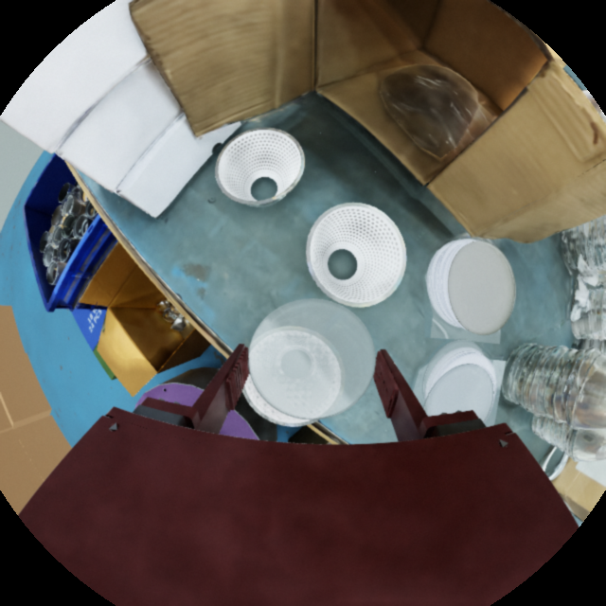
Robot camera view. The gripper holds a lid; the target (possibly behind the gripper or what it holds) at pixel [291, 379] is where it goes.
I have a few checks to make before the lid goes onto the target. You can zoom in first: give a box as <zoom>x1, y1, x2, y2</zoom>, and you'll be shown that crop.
<zoom>220, 260, 450, 490</zoom>
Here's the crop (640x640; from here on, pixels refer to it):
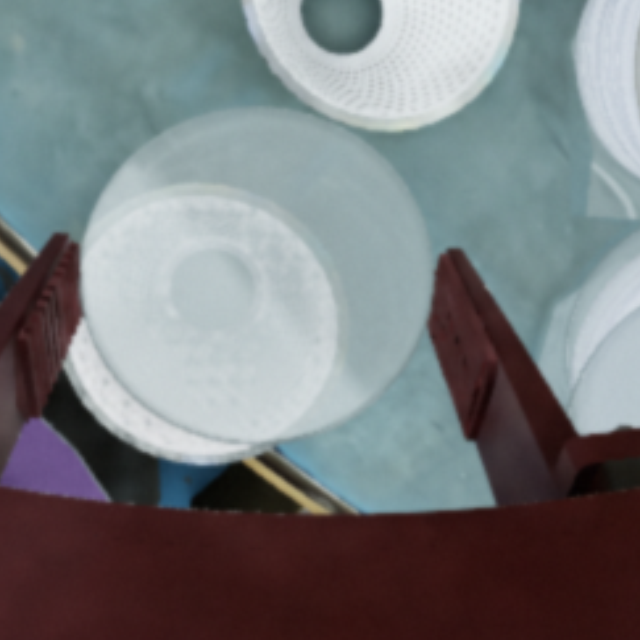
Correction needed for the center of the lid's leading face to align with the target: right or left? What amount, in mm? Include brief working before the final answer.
Leading end at x=256, y=286, target at x=199, y=332
Gap along the axis ≈ 10.8 mm
Pushed straight on, it lands at x=256, y=277
Its miss has a component of 56.9 px right
Scale that way ≈ 3.93 px/mm
Offset = 56.9 / 3.93 = 14.5 mm
Answer: left, 14.5 mm
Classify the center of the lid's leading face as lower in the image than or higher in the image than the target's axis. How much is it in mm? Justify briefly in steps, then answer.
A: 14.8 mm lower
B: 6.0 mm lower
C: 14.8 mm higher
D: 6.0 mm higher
Leading end at x=256, y=286, target at x=199, y=332
Gap along the axis ≈ 10.8 mm
Pushed straight on, it lands at x=256, y=277
Its miss has a component of 55.9 px toward the top of the picture
Scale that way ≈ 3.78 px/mm
Offset = 55.9 / 3.78 = 14.8 mm
Answer: C
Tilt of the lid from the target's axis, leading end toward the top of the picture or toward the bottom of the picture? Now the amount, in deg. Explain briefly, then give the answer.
Leading end at x=256, y=286
10 mm back along its center line: x=256, y=299
If it were straight, that would be at x=256, y=295
The difference has a component of 3.8 px toward the bottom of the picture
At about 4.34 px/mm, that's 3.8 / 4.34 = 0.9 mm
Its rear end leans asin(0.9 / 10) = 5° that way, so its leading end points toward the top of the picture
Answer: up, 5°
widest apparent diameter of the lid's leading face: 351 px
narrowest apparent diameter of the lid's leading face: 333 px
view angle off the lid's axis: 17°
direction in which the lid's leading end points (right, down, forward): [0.04, -0.06, 1.00]
